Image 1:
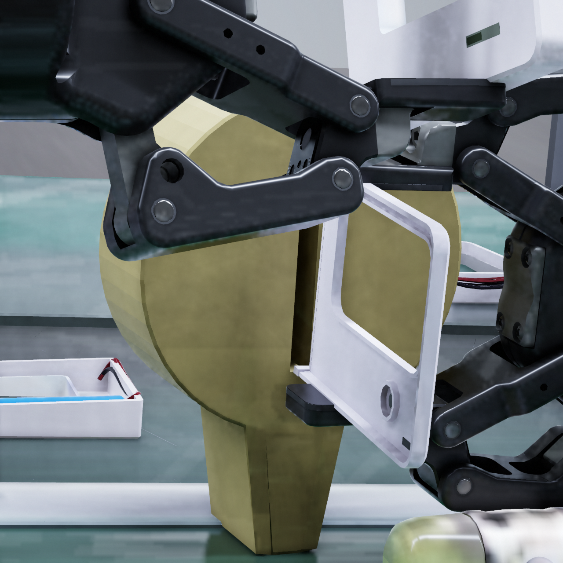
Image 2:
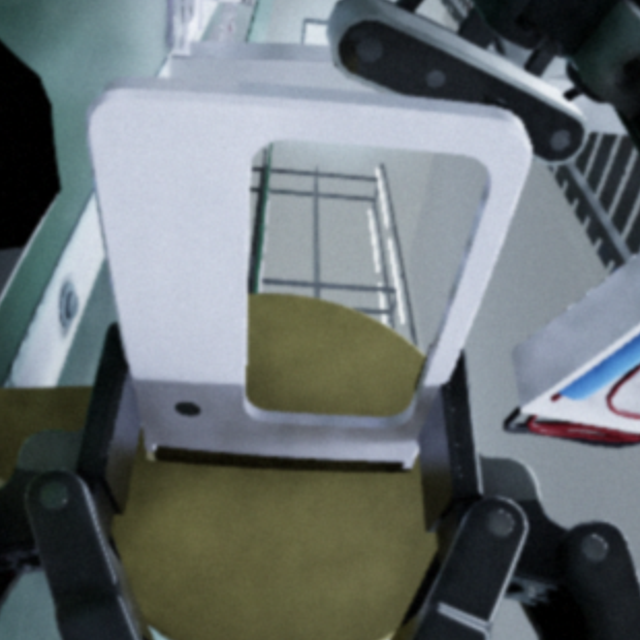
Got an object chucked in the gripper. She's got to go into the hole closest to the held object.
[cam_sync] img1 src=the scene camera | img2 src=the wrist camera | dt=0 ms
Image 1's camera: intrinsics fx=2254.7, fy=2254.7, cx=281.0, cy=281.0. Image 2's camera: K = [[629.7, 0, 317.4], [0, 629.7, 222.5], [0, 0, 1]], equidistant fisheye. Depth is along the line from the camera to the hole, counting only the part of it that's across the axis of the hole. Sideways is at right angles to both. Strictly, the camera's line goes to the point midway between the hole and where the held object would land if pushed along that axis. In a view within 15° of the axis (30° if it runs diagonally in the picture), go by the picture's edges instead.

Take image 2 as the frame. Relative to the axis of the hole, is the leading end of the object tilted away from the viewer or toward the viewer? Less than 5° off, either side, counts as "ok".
Toward
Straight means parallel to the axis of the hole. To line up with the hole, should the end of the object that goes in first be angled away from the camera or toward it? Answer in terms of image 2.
away
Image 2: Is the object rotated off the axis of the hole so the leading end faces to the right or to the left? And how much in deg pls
Right, 1°
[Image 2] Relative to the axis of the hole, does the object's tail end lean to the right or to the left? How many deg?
Left, 1°
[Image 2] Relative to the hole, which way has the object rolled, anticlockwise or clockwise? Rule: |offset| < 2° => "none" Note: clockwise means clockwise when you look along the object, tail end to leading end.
none
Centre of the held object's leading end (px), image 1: (311, 266)
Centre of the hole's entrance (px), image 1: (306, 263)
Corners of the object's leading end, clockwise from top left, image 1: (314, 157), (330, 158), (309, 372), (293, 372)
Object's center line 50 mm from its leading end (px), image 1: (367, 307)
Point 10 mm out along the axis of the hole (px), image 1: (320, 271)
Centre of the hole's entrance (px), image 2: (279, 458)
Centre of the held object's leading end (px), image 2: (279, 454)
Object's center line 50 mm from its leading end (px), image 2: (291, 325)
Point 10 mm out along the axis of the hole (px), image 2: (281, 442)
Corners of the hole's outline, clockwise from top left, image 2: (149, 437), (408, 450), (410, 472), (145, 459)
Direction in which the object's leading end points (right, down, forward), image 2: [-0.09, 0.77, 0.64]
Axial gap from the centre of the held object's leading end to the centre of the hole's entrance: 3.1 mm
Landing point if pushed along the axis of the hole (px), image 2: (278, 458)
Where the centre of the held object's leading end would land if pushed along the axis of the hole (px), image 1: (307, 264)
